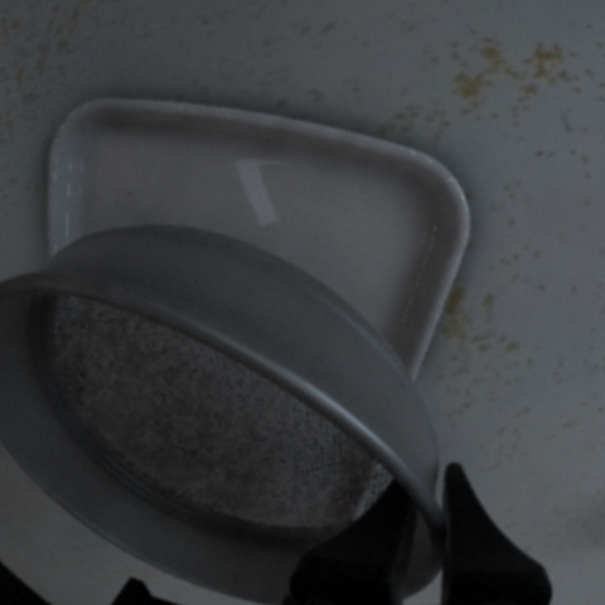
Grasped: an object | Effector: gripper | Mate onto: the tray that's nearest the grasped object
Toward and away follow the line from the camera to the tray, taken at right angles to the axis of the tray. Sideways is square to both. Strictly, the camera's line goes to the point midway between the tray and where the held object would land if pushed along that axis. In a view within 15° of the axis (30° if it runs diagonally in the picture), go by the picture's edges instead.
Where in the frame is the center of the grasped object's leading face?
[213, 425]

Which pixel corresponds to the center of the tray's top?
[206, 388]

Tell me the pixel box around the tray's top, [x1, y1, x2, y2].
[53, 98, 493, 565]

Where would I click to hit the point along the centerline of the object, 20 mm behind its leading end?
[196, 460]

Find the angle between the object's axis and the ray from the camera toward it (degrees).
57.8

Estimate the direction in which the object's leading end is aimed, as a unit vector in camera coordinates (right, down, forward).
[0.14, -0.67, 0.73]

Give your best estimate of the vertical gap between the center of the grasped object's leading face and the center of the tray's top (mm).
25.1

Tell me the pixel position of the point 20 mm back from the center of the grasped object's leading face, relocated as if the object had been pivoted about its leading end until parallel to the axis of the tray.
[199, 455]

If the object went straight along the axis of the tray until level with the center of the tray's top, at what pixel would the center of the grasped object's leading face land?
[230, 393]

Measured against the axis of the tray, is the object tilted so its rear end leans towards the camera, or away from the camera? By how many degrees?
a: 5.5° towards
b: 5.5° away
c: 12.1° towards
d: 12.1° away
d

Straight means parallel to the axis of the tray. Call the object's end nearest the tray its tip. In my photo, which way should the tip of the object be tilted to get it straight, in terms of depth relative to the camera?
Away from the camera

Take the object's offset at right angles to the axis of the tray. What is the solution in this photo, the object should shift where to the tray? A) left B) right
A

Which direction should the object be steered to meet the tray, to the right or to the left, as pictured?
It should be steered to the left.
